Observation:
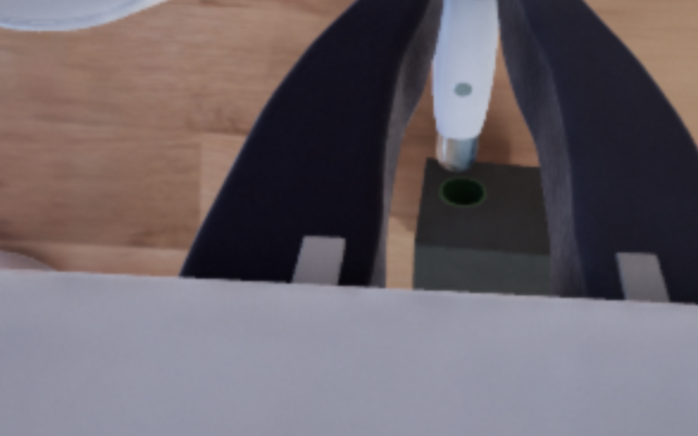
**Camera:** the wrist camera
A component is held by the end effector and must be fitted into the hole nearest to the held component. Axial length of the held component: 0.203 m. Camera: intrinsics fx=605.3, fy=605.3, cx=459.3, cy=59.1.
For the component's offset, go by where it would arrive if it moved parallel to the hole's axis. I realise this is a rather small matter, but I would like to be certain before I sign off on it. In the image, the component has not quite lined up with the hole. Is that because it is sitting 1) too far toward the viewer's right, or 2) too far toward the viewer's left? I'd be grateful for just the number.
2
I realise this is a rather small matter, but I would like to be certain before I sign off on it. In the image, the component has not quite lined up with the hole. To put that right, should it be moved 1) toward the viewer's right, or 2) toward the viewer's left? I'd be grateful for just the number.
1
